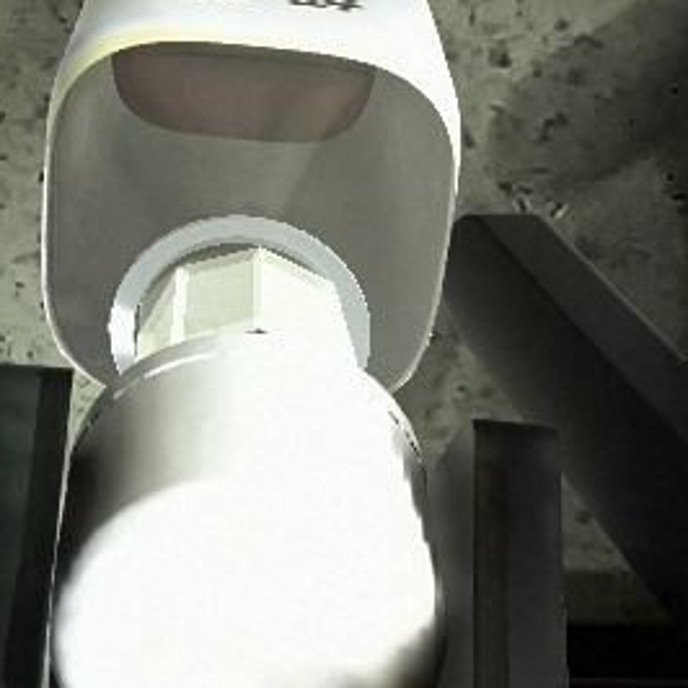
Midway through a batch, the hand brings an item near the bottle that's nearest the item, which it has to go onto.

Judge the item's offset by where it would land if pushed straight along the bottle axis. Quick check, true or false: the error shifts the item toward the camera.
True

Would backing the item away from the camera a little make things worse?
No
